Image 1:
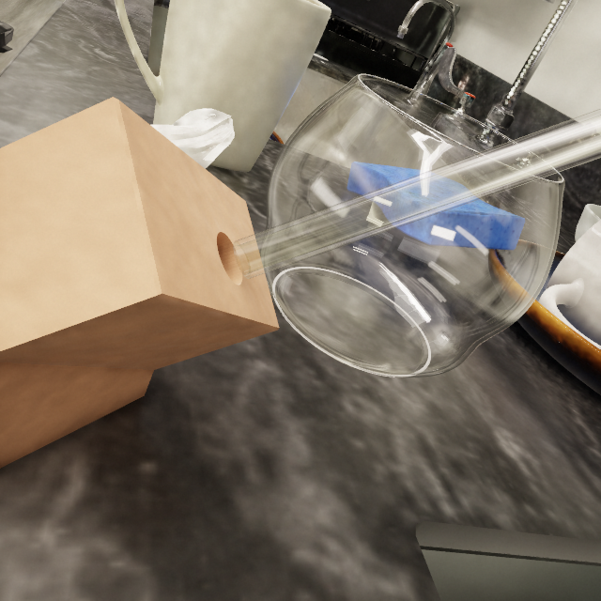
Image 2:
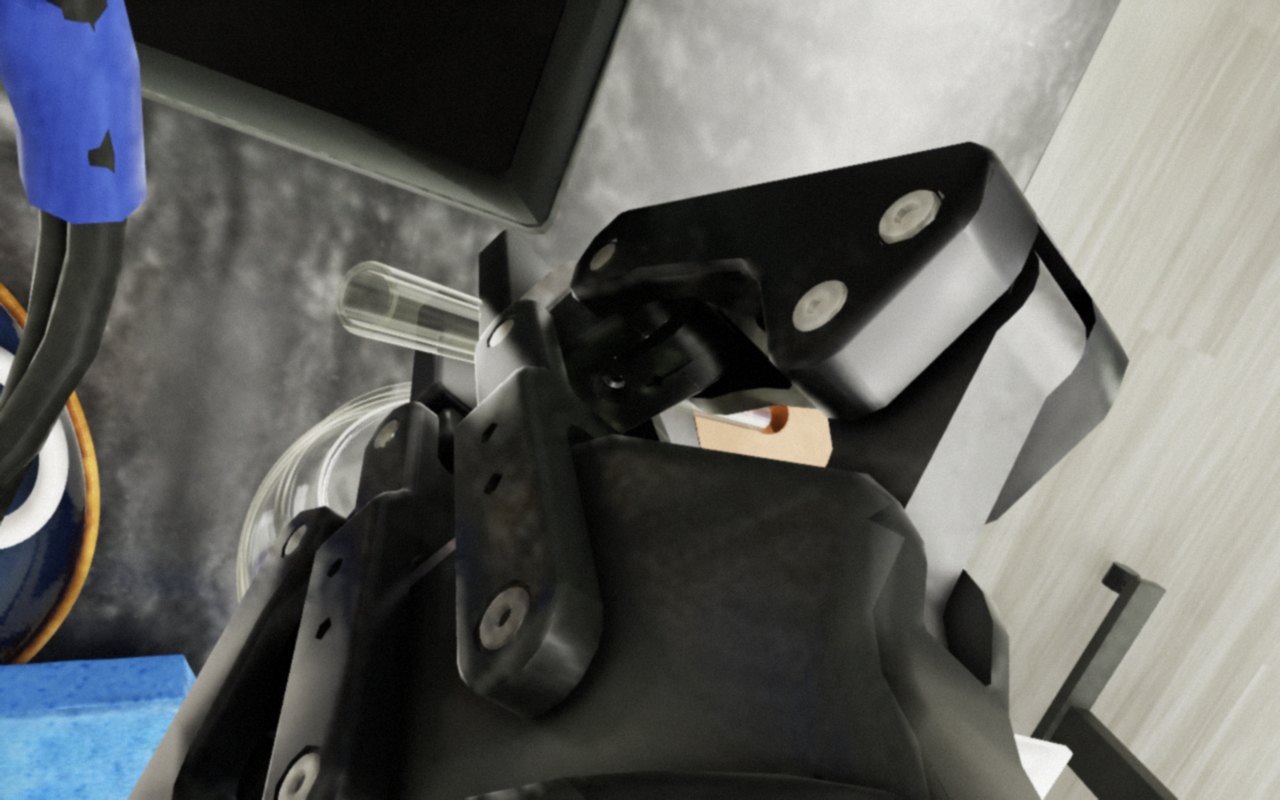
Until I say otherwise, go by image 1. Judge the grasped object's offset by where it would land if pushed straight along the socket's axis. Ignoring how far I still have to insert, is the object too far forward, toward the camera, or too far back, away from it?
It's too far back.
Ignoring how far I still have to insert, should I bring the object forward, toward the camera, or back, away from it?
I should bring it forward.
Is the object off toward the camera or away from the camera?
away from the camera
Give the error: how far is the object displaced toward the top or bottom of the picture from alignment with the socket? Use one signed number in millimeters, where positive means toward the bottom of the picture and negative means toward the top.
+1.4 mm
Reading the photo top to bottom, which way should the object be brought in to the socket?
Toward the top
